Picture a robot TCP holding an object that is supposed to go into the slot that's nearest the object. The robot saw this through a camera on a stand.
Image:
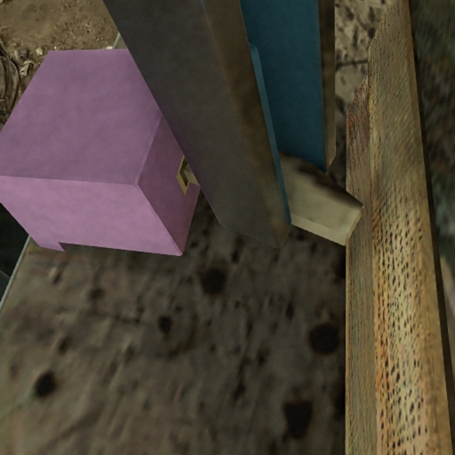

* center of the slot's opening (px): x=190, y=153
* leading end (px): x=202, y=153
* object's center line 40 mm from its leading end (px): x=325, y=201
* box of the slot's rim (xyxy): [179, 120, 201, 187]
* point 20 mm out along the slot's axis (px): x=255, y=156
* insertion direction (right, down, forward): [-0.97, -0.09, 0.25]
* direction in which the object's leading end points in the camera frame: [-0.84, -0.39, 0.39]
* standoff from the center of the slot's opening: 4 mm
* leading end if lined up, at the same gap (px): x=202, y=154
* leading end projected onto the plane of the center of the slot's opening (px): x=191, y=153

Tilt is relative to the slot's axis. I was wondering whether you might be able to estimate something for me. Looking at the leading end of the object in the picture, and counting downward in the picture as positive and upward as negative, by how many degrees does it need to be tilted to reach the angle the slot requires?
+16°

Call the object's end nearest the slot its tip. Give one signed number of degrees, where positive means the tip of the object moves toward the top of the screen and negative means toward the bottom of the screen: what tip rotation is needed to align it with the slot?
-16

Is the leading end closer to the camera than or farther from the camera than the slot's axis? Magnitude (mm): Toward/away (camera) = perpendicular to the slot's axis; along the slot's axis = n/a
0 mm

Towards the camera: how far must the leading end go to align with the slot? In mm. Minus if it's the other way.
0

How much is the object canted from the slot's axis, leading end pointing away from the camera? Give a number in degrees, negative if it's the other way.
13
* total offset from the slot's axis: 0 mm
